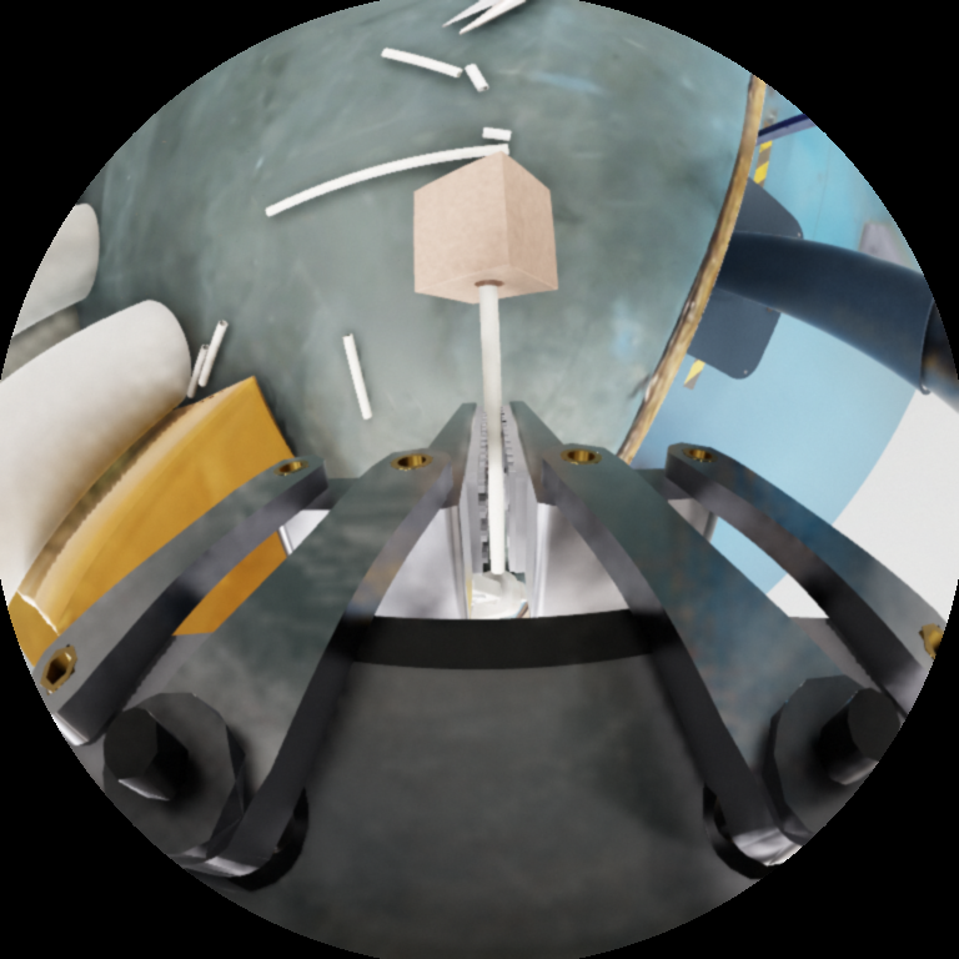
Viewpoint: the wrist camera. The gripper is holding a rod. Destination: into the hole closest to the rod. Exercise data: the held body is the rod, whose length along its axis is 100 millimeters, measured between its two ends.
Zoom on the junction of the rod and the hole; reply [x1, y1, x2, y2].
[400, 230, 560, 390]
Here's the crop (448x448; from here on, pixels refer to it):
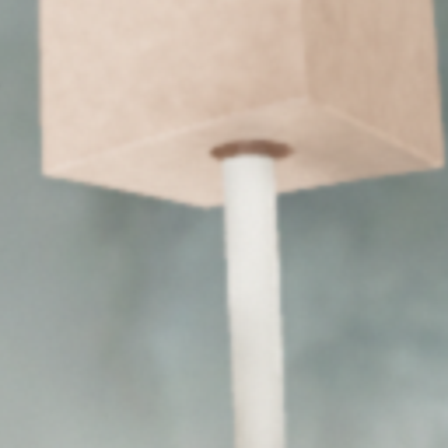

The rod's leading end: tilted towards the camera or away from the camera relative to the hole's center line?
Towards

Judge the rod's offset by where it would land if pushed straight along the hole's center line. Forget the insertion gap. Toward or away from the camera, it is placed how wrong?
Too much toward the camera

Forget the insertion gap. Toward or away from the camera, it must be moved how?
Away from the camera

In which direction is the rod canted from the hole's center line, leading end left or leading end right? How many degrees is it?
Left, 0.4°

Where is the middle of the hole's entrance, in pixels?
(251, 152)

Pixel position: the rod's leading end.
(247, 159)

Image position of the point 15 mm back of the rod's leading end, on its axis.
(254, 296)

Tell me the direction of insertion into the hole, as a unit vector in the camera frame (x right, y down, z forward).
[-0.04, -0.96, -0.29]

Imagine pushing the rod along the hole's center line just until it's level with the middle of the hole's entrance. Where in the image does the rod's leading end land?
(246, 136)

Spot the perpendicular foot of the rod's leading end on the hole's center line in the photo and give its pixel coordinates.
(252, 173)
